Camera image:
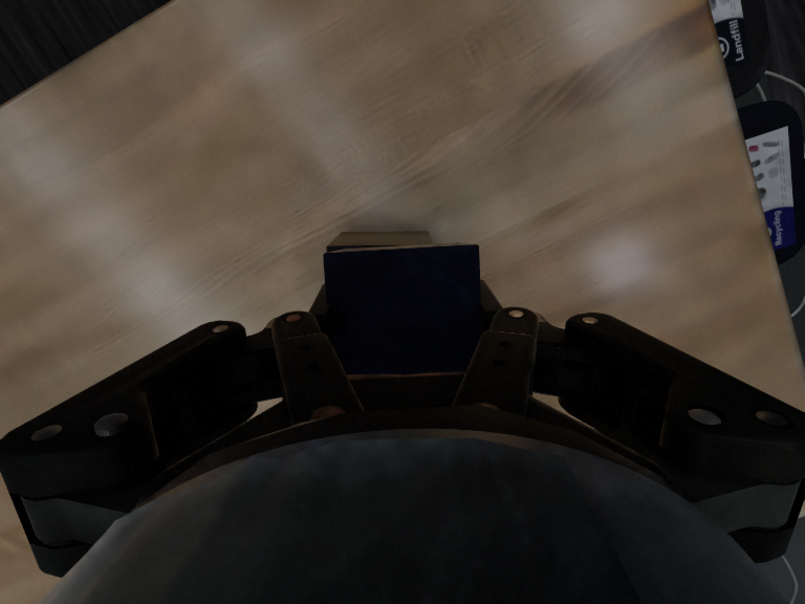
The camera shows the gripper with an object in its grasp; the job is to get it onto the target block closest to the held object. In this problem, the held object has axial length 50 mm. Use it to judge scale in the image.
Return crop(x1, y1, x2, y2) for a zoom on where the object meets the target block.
crop(250, 110, 530, 390)
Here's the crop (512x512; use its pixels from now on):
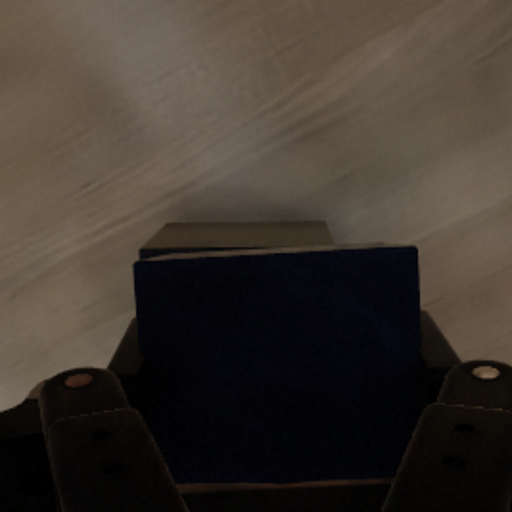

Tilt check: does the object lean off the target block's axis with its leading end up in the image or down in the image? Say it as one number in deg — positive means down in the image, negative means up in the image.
8

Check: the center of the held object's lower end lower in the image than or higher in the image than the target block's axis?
Higher

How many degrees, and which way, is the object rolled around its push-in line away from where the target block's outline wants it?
3° counterclockwise.

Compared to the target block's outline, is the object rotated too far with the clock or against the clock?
against

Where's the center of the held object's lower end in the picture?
(281, 352)

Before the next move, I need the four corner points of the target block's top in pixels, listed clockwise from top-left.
(136, 248), (337, 245), (336, 432), (148, 434)

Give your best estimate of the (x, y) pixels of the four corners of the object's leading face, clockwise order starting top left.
(169, 253), (381, 241), (389, 447), (184, 458)

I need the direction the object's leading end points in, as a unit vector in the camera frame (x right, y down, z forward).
[0.00, -0.15, 0.99]

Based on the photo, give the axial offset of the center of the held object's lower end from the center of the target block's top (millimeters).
81 mm

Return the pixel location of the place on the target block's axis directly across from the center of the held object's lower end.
(221, 432)

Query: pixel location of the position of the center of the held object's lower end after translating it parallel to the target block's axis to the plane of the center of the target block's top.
(282, 284)
